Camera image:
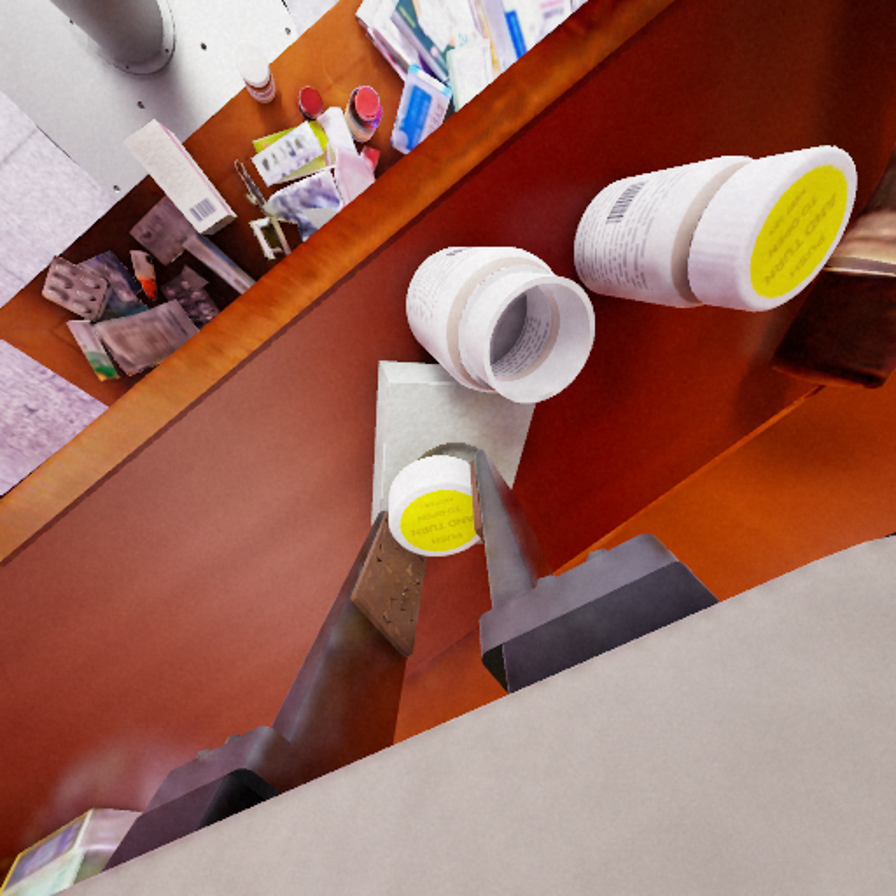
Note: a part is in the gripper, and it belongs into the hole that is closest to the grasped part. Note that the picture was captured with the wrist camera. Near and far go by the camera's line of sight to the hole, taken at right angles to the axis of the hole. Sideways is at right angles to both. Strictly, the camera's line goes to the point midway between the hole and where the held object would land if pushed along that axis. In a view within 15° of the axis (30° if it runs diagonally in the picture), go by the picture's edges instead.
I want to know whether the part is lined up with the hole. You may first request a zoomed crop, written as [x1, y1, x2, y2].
[250, 330, 510, 590]
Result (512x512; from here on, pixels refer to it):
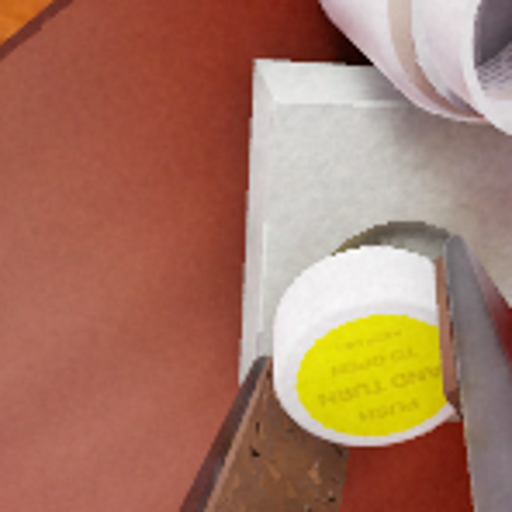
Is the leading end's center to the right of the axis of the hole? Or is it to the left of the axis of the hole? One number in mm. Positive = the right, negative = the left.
-6.9
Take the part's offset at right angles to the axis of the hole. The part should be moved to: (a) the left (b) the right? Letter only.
b
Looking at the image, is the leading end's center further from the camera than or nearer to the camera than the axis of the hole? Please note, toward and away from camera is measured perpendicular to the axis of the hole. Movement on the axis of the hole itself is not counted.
Nearer
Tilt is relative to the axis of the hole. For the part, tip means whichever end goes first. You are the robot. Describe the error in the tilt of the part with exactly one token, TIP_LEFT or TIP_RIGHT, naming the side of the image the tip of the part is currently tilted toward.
TIP_RIGHT
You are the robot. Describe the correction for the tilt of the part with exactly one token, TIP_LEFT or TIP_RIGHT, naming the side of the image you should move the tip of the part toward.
TIP_LEFT
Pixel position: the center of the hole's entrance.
(392, 297)
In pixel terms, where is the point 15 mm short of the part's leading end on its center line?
(379, 379)
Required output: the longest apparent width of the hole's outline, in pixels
174 px
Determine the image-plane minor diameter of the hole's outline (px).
135 px
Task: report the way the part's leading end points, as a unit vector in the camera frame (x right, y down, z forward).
[-0.13, -0.53, 0.84]
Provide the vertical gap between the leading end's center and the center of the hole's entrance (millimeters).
17.4 mm
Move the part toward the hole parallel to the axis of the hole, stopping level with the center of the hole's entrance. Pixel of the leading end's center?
(348, 278)
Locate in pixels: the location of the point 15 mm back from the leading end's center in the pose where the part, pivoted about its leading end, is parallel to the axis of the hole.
(393, 375)
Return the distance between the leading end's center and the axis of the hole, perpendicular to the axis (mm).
12.6 mm
